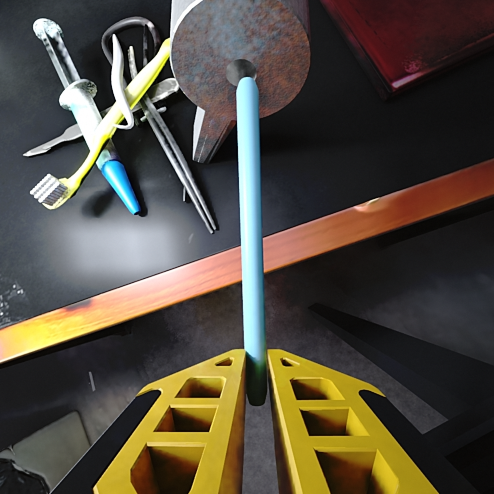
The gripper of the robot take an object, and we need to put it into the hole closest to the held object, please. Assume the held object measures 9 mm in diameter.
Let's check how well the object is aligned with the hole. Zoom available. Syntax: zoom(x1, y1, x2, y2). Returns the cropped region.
zoom(190, 30, 340, 180)
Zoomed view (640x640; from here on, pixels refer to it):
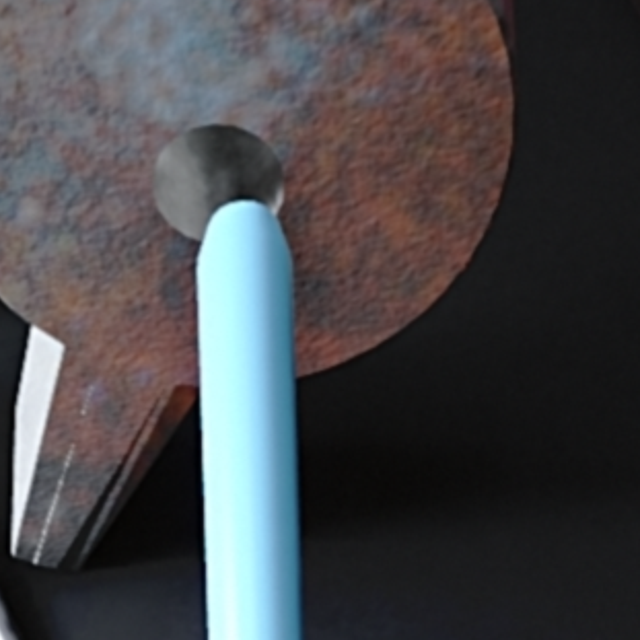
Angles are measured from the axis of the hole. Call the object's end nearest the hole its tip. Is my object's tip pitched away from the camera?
No.
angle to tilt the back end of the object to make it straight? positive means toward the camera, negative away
+4°
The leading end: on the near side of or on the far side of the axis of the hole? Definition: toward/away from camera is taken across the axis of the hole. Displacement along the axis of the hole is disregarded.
near side
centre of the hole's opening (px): [218, 187]
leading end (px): [244, 230]
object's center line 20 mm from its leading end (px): [250, 425]
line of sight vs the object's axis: 49°
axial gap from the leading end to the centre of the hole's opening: 8 mm
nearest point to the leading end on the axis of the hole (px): [219, 259]
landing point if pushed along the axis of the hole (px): [243, 157]
